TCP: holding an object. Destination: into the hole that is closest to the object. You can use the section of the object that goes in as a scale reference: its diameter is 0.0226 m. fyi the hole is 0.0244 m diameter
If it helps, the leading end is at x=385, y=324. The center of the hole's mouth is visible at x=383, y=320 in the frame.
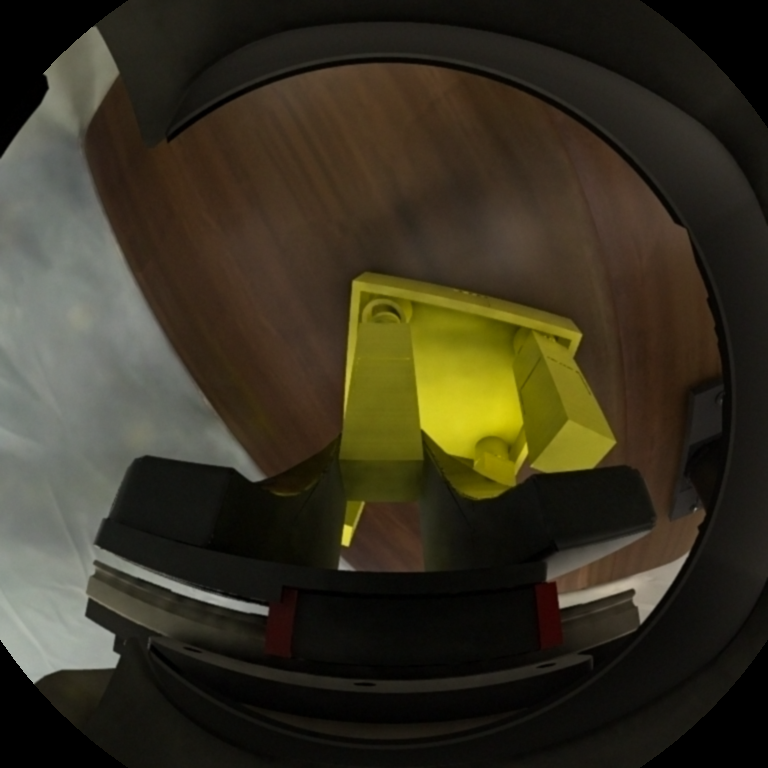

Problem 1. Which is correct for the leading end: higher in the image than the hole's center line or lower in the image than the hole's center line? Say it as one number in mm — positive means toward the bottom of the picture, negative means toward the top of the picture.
0
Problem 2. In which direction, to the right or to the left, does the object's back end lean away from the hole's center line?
Right
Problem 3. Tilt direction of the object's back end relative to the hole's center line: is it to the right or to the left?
Right
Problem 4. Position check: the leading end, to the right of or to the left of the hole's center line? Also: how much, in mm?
Right, 3 mm
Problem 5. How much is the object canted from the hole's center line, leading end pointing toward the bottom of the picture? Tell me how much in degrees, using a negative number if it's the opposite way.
-7
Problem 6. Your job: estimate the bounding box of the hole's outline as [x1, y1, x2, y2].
[366, 303, 401, 336]
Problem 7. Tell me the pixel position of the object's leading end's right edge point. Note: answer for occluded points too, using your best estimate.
x=400, y=323
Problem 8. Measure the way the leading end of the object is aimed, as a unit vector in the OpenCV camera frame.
[0.01, -0.63, 0.77]
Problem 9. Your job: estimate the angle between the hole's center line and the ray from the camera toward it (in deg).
25°
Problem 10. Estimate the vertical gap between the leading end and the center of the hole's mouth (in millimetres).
6 mm
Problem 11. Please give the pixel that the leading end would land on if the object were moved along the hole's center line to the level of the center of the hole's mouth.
x=387, y=321
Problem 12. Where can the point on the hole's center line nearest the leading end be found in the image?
x=381, y=323
